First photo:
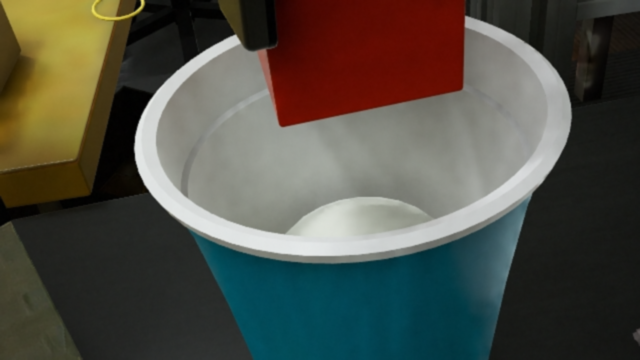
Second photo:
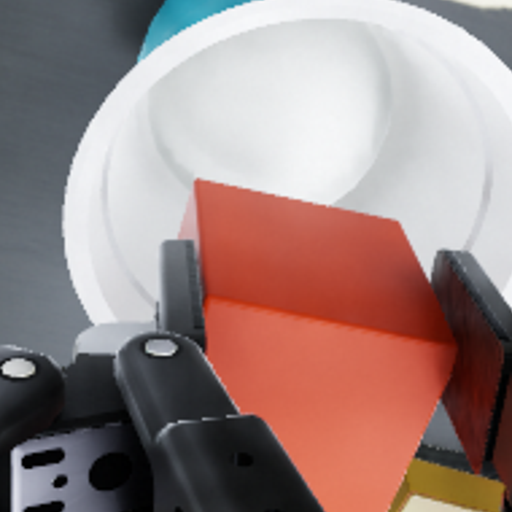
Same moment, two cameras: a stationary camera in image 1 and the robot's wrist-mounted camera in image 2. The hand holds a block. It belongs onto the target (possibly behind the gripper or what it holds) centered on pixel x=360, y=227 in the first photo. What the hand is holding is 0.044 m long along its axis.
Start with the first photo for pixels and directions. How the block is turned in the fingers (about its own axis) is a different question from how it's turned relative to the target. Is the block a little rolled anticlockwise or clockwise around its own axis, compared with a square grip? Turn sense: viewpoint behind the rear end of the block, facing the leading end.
clockwise
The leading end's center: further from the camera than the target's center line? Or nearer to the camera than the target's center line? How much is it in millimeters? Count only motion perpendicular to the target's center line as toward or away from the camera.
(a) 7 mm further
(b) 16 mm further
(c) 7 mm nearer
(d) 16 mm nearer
b
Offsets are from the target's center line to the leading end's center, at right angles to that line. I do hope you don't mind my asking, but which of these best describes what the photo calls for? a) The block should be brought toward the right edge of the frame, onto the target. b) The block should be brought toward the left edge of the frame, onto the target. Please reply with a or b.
b
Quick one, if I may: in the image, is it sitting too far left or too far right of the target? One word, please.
right
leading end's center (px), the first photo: [350, 65]
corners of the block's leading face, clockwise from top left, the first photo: [254, 43], [407, 13], [464, 91], [280, 129]
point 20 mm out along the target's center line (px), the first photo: [354, 170]
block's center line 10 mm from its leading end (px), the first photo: [347, 29]
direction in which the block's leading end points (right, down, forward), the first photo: [0.11, 0.78, 0.62]
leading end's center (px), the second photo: [268, 286]
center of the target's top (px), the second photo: [283, 148]
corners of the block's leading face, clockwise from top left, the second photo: [194, 175], [400, 219], [334, 385], [145, 348]
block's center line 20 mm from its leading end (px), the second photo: [279, 342]
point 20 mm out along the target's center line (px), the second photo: [294, 184]
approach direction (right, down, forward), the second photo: [0.01, -0.42, 0.91]
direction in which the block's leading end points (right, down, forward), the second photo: [0.02, -0.43, 0.90]
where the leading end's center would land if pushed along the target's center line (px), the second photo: [248, 197]
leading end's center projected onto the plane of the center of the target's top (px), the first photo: [362, 190]
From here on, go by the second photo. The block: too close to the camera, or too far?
Too far
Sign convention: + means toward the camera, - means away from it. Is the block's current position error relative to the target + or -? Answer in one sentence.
The error is -.
